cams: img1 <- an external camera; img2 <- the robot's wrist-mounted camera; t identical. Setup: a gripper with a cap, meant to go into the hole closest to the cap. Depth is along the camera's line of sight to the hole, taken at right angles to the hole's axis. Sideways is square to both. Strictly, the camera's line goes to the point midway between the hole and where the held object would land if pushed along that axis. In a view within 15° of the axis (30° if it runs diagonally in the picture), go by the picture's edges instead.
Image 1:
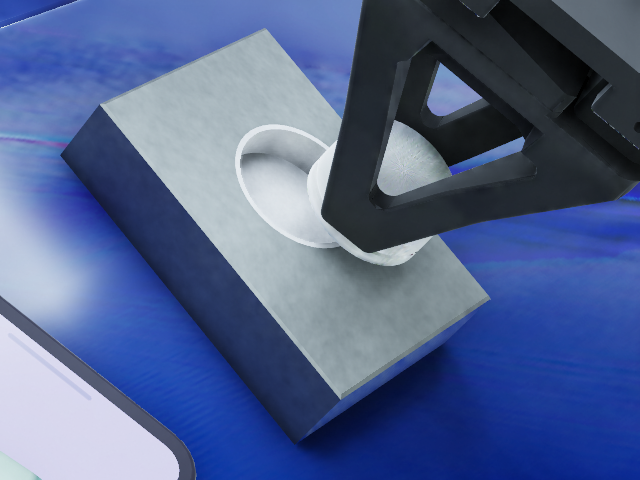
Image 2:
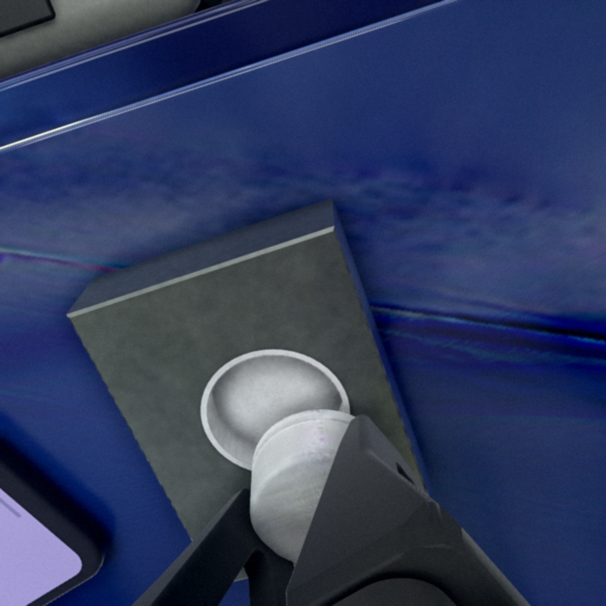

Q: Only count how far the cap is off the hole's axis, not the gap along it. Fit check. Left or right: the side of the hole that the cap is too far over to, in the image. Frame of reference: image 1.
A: Right
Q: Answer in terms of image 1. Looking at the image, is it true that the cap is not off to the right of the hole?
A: No
